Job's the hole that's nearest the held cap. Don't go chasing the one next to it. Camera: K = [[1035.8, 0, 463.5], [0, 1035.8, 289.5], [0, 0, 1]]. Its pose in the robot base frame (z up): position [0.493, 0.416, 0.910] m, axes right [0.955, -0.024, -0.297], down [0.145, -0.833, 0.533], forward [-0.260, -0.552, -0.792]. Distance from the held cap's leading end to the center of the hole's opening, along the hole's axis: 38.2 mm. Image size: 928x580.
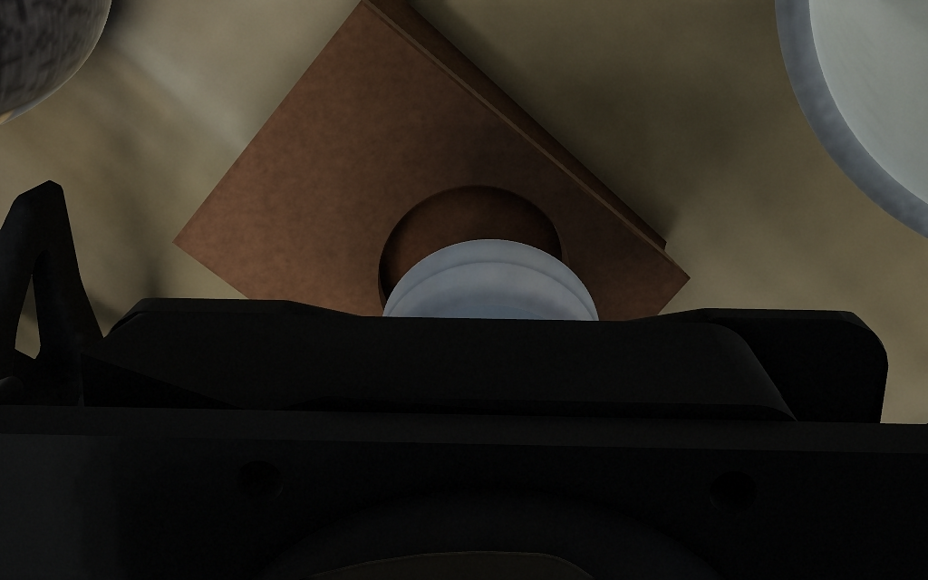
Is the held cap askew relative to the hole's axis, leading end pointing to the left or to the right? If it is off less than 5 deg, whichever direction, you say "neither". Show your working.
Leading end at (489, 337)
10 mm back along its center line: (489, 365)
If it were straight, that would be at (494, 356)
The difference has a component of 6.7 px to the left
At about 5.59 px/mm, that's 6.7 / 5.59 = 1.2 mm
Its back end leans asin(1.2 / 10) = 7° that way, so its leading end points to the right
So: right

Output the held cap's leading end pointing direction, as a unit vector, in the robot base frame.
[-0.27, -0.12, -0.95]

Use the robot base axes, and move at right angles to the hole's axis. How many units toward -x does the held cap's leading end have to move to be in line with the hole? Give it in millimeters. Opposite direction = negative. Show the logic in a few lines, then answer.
Move to the right ≈ -0.3 mm, along [0.90, 0.18, -0.41]
Move away from the viewer ≈ -0.3 mm, along [0.28, -0.94, 0.20]
x: -0.3 × 0.9 + -0.3 × 0.28 = -0.4 mm
So: 0.4

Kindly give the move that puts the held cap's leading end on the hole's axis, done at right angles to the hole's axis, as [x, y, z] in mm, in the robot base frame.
[-0.3, 0.3, 0.0]

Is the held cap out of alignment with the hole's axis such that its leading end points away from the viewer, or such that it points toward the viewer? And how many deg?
toward, 9 deg

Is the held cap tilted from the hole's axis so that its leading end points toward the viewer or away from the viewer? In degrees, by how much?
toward, 9 deg
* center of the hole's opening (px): (474, 280)
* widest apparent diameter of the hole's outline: 193 px
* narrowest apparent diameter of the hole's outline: 184 px
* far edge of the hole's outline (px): (495, 367)
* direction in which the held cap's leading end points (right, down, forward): [0.02, -0.45, 0.89]
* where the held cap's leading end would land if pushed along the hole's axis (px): (475, 281)
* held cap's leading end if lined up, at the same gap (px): (488, 336)
